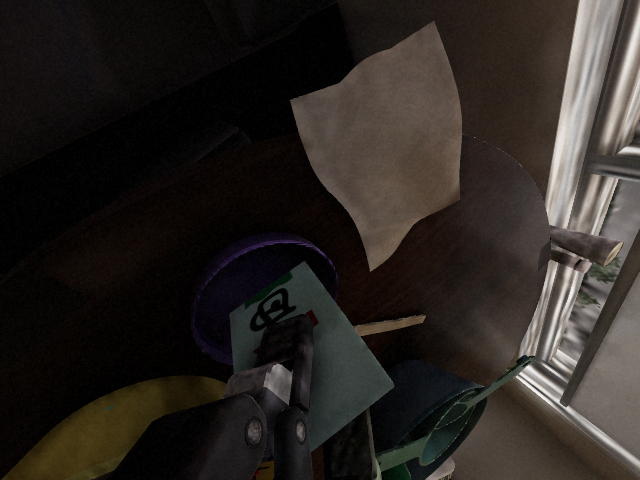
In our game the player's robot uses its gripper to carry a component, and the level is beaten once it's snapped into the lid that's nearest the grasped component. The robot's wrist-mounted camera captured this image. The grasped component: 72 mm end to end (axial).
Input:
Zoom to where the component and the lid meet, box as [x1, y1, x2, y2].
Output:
[120, 80, 470, 430]
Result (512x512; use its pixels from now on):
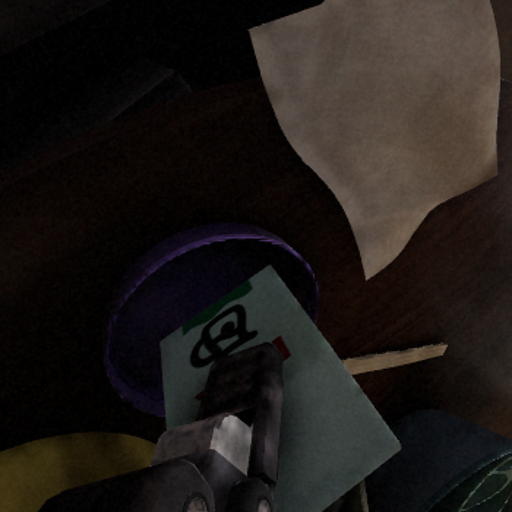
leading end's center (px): (249, 342)
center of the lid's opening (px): (225, 334)
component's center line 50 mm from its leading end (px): (290, 437)
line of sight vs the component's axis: 38°
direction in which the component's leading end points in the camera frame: [-0.34, -0.33, 0.88]
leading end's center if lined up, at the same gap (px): (233, 350)
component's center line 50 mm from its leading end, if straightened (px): (308, 443)
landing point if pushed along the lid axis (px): (241, 327)
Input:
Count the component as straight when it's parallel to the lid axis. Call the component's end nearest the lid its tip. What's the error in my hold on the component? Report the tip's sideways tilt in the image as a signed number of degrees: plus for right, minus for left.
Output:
5°
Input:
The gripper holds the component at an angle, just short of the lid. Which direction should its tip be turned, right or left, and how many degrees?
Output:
Left, 5 degrees
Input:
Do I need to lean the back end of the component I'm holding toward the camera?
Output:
No.
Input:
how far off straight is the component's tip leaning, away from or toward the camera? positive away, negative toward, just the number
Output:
+9°
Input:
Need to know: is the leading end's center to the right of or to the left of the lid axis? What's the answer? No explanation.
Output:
right
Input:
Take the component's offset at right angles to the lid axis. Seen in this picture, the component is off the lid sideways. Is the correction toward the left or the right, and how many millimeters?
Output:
Toward the left, 7.4 mm
